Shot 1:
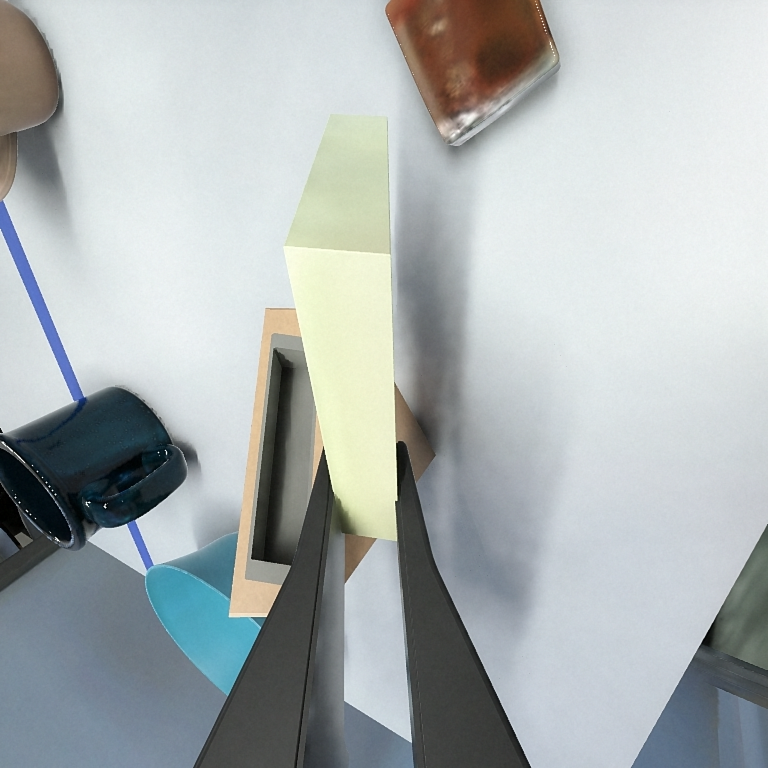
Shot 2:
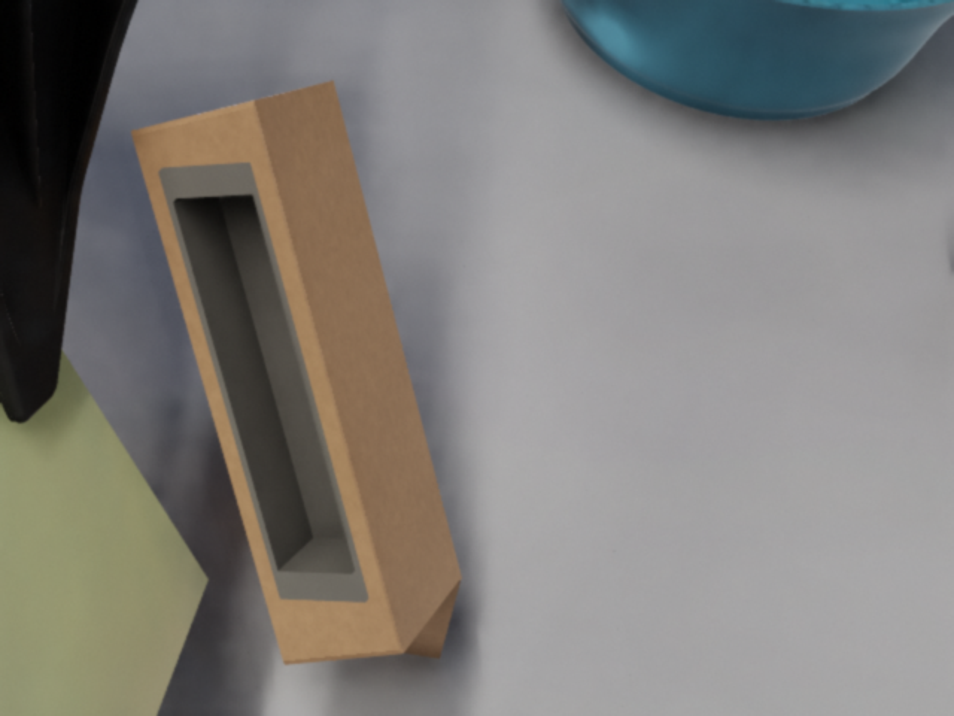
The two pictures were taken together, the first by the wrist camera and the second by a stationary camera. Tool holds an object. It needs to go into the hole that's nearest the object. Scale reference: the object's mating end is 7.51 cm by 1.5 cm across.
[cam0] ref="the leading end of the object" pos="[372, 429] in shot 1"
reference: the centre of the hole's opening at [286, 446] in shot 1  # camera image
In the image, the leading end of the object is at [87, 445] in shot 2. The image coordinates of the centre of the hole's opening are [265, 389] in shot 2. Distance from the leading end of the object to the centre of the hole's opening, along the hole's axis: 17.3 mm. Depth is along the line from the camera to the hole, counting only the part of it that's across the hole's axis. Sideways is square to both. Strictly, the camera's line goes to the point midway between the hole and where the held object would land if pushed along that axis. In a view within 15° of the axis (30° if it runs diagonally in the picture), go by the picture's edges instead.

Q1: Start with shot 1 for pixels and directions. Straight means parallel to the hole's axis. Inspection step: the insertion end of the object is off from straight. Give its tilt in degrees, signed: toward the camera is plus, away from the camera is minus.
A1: 23°
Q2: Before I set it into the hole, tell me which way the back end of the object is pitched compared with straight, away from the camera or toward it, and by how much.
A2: Away from the camera by 23°
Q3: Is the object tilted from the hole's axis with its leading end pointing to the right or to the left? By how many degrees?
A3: 7° left
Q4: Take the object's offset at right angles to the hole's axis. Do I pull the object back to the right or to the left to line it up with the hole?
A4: left
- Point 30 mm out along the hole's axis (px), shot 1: [268, 418]
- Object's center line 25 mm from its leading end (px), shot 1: [371, 367]
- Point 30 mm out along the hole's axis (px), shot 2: [189, 441]
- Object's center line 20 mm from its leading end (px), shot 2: [46, 524]
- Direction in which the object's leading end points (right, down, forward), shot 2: [0.16, -0.63, 0.76]
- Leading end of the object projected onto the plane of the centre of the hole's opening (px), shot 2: [135, 417]
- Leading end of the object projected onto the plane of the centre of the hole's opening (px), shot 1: [372, 444]
